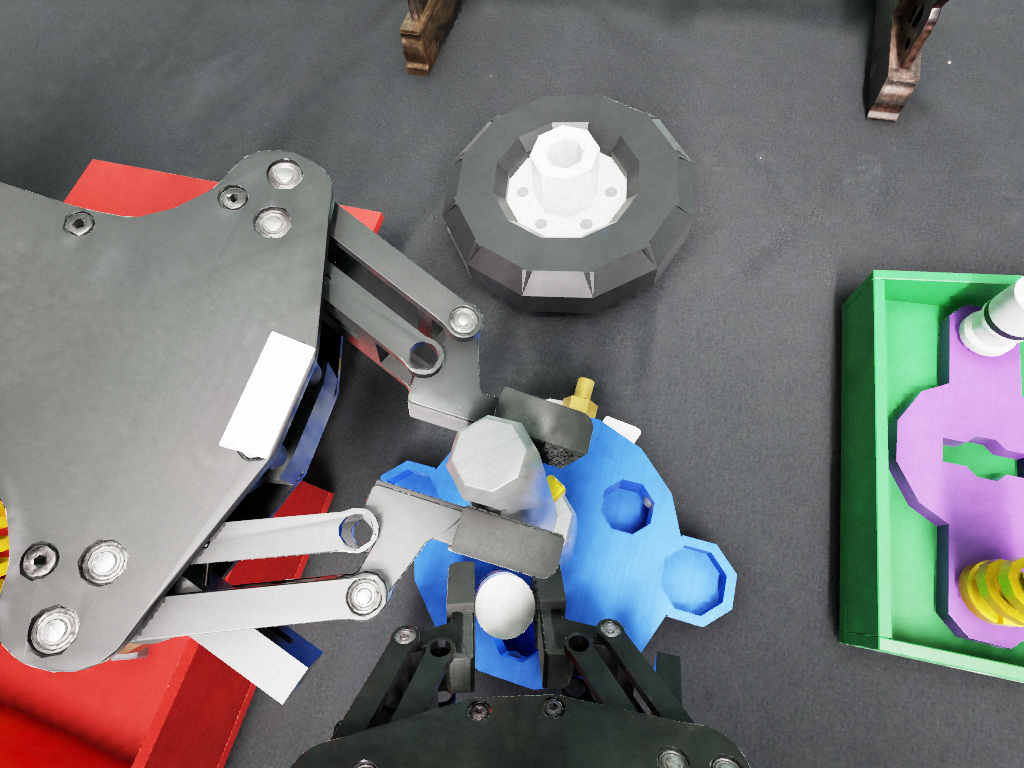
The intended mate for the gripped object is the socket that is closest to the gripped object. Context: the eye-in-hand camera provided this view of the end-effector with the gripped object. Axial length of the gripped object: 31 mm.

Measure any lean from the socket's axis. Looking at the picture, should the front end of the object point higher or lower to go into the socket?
lower

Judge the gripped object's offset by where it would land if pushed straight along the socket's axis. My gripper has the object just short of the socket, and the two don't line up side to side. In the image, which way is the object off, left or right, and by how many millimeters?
Left, 6 mm

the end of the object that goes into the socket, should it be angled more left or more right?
right

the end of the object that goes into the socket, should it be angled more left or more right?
right

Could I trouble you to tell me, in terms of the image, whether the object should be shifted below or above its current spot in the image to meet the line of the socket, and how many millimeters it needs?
Below, 11 mm
